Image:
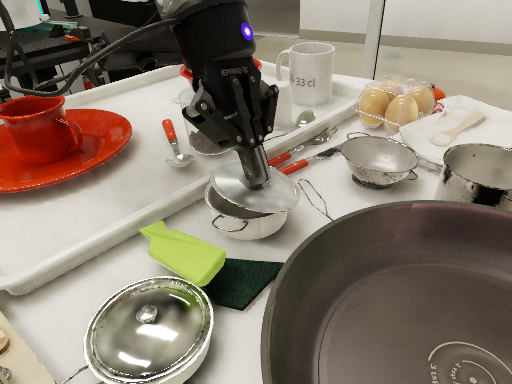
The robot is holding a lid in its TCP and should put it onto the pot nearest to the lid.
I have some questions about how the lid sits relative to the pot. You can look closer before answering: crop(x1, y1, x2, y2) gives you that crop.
crop(160, 90, 340, 270)
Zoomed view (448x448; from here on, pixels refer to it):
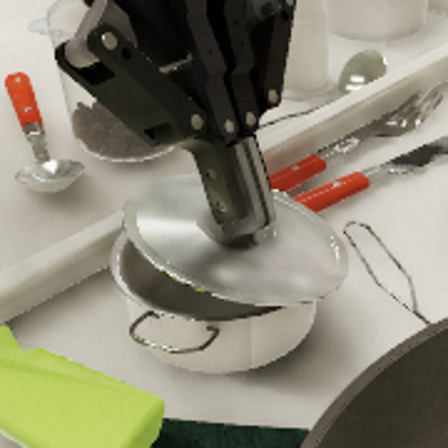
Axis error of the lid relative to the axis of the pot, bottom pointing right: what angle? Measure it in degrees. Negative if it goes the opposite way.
-17
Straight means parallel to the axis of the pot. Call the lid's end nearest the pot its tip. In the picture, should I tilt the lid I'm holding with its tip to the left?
No
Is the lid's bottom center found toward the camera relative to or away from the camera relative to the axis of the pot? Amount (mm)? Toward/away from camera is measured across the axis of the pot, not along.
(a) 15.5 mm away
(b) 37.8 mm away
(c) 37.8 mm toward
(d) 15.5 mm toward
d
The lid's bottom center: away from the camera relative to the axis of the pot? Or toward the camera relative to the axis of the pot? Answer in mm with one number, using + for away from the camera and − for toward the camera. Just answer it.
-15.5
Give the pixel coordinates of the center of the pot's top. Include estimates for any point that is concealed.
(219, 251)
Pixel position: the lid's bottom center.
(236, 236)
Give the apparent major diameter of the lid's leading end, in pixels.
234 px
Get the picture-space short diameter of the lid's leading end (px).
117 px
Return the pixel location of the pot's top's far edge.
(217, 193)
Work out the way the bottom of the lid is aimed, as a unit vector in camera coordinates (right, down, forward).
[-0.24, 0.82, 0.51]
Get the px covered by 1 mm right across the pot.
2.2
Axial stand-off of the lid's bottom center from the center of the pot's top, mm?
17.9 mm
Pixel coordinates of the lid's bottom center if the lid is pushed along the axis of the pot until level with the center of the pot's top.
(238, 270)
